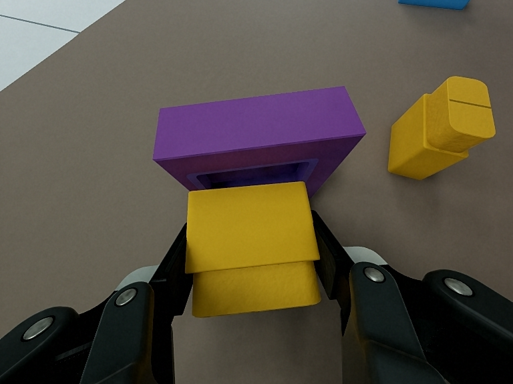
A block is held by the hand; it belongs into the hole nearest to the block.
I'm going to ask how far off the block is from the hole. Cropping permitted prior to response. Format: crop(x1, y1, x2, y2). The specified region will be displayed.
crop(110, 90, 370, 350)
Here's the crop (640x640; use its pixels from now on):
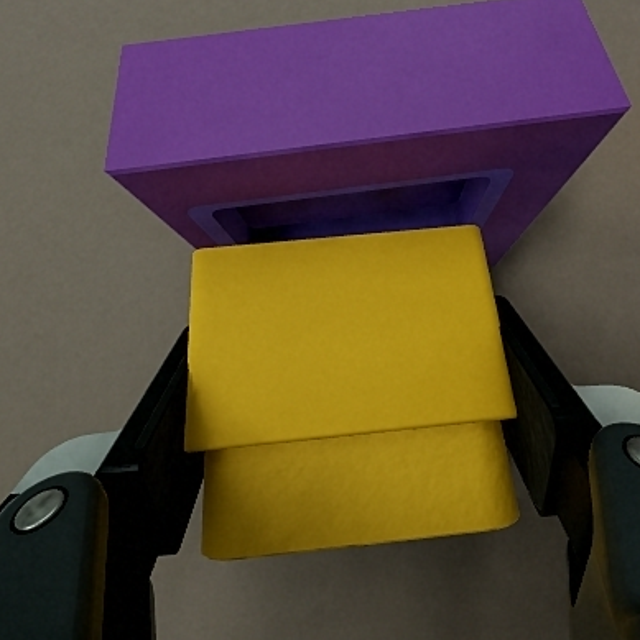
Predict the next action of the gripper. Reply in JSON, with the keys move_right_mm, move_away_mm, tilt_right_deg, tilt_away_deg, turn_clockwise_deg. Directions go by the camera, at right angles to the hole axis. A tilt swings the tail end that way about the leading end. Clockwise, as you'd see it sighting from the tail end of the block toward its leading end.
{"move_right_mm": 4.6, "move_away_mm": 0.0, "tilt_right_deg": 1, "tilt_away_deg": 0, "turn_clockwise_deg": -2}
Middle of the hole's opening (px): (354, 223)
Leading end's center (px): (340, 260)
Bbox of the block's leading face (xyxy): [188, 222, 482, 288]
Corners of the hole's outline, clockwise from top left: (207, 210), (494, 175), (464, 233), (250, 260)
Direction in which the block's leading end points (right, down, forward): [-0.10, -0.93, 0.36]
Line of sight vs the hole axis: 64 deg
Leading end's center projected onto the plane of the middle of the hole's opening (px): (337, 225)
